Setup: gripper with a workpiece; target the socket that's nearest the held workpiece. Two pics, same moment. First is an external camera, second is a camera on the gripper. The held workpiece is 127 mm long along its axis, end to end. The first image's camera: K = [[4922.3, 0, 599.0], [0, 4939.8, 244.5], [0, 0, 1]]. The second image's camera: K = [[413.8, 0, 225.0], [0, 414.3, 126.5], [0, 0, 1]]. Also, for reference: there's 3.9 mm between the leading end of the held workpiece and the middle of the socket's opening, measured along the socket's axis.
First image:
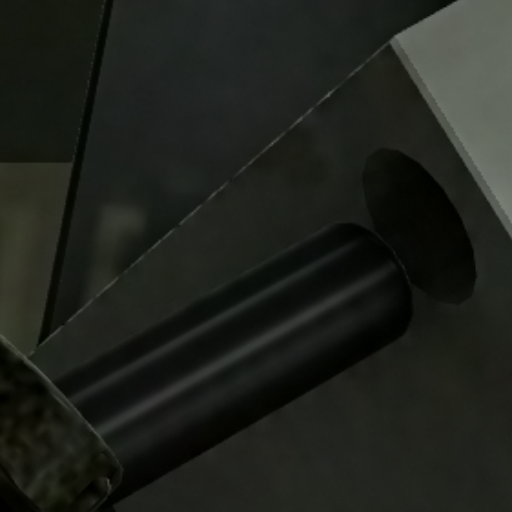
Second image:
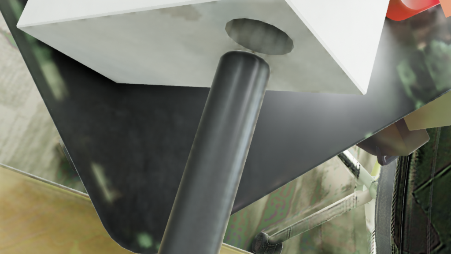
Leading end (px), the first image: (380, 273)
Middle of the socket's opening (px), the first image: (418, 226)
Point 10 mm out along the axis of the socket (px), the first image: (323, 282)
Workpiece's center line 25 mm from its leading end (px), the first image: (137, 412)
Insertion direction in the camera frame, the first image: [0.74, -0.45, 0.49]
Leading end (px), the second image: (247, 59)
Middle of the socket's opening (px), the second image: (259, 37)
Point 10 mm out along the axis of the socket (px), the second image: (244, 84)
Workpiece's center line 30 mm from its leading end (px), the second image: (204, 204)
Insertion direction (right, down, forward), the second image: [0.30, -0.93, 0.21]
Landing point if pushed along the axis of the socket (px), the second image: (252, 42)
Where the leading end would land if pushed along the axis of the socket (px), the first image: (416, 251)

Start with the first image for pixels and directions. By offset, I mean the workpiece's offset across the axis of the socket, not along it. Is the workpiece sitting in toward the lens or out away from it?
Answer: out

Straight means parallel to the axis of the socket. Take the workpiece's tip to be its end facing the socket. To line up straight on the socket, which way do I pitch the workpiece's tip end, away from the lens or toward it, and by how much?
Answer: Toward the lens, 2°
